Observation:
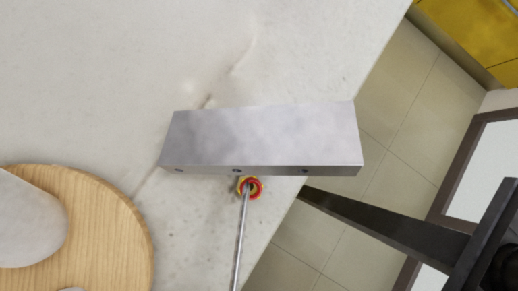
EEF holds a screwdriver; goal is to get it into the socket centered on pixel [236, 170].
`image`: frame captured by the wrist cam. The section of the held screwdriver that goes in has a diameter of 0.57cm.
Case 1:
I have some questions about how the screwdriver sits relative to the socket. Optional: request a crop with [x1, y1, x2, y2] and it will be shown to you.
[200, 130, 300, 230]
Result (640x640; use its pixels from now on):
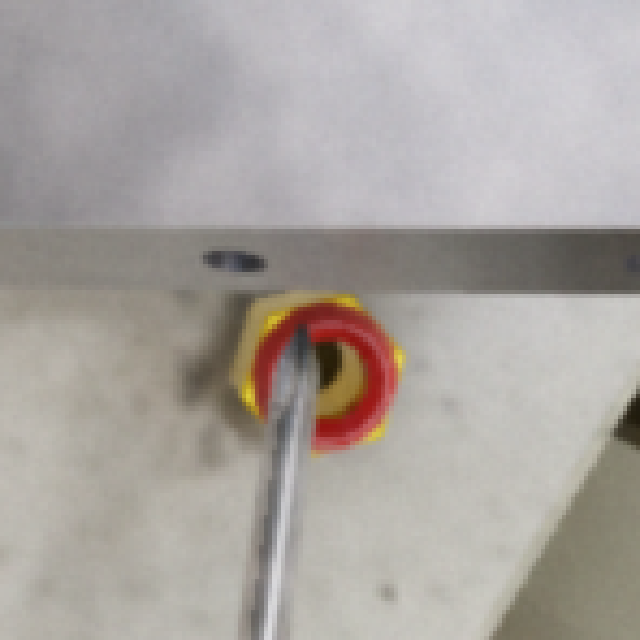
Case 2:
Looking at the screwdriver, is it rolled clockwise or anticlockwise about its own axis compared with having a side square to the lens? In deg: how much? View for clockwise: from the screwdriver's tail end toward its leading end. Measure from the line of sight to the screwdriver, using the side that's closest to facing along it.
Hard to tell from this view: probably between 6 deg anticlockwise and 48 deg anticlockwise. I'd look again from closer, or from another side.
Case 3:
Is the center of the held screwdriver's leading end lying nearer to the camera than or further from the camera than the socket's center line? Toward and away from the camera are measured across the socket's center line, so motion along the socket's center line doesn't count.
Further
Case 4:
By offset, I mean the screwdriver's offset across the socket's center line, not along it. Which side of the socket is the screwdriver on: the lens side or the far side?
the far side
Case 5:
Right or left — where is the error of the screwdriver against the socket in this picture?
Right
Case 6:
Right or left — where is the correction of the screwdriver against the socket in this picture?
Left
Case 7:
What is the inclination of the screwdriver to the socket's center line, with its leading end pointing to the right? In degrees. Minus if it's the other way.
1
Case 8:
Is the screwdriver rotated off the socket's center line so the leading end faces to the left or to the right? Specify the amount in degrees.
1 deg right
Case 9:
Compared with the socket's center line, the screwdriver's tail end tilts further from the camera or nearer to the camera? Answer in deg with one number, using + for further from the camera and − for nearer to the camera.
1
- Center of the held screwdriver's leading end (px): [303, 325]
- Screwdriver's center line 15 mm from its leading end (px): [286, 451]
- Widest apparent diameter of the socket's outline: 65 px
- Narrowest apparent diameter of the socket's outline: 21 px
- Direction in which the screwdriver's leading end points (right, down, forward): [0.10, -0.90, 0.43]
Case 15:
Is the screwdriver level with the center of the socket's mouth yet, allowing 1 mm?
Yes
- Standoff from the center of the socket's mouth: 0.4 mm
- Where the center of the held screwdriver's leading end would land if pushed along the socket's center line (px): [303, 322]
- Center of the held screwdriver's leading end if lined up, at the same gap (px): [234, 265]
